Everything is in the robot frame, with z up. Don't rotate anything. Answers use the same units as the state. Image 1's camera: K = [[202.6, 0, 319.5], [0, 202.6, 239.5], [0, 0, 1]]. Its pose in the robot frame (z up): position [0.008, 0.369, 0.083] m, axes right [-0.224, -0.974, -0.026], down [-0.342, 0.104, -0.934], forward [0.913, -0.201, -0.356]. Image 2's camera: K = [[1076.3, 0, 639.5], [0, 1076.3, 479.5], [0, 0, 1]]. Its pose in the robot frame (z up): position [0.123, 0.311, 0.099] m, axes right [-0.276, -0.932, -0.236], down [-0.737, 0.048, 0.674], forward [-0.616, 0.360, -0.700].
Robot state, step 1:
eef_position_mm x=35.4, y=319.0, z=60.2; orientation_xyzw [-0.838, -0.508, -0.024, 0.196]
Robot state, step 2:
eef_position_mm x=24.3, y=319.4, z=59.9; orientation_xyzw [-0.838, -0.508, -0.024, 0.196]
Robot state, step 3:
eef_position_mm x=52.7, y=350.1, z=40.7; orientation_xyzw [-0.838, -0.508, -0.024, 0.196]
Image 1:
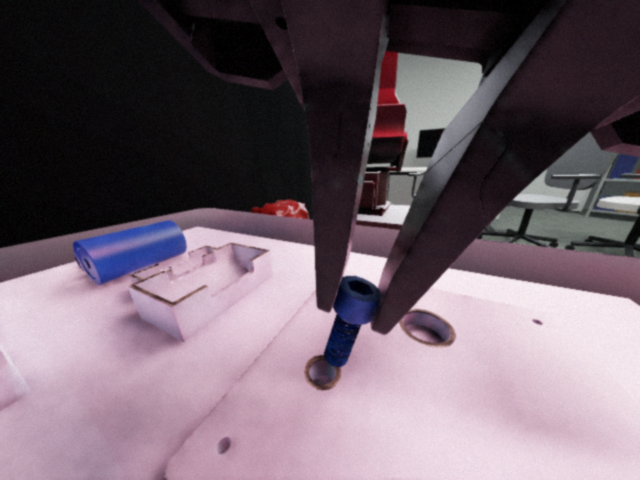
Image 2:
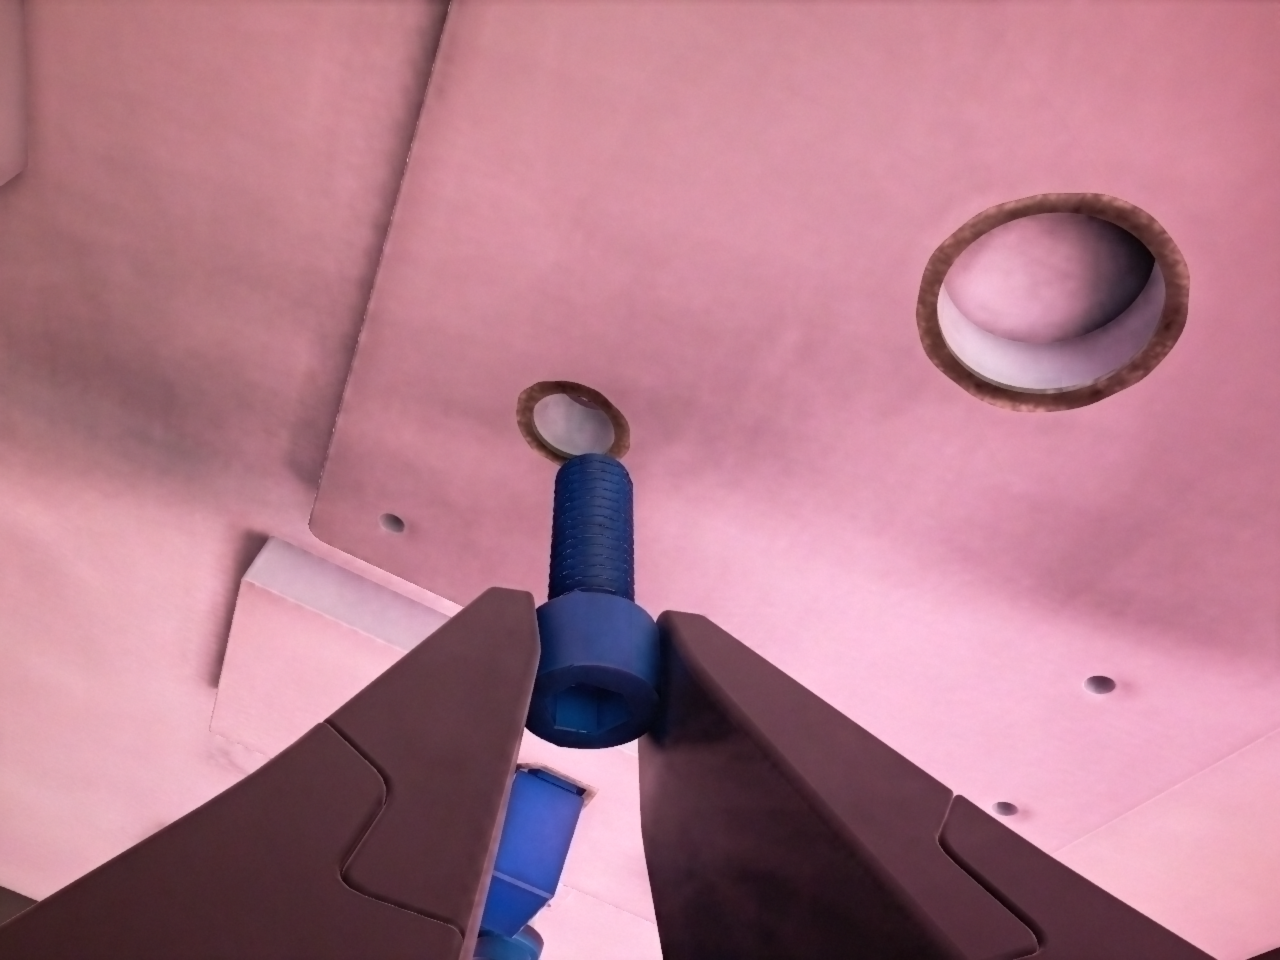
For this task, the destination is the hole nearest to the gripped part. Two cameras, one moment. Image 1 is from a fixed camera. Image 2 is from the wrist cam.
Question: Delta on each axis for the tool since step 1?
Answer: x=17.3, y=31.1, z=-19.5

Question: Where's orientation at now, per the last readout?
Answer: [-0.838, -0.508, -0.024, 0.196]

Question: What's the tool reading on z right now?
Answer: 40.7

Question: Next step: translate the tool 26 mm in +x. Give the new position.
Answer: x=78.7, y=350.1, z=40.7
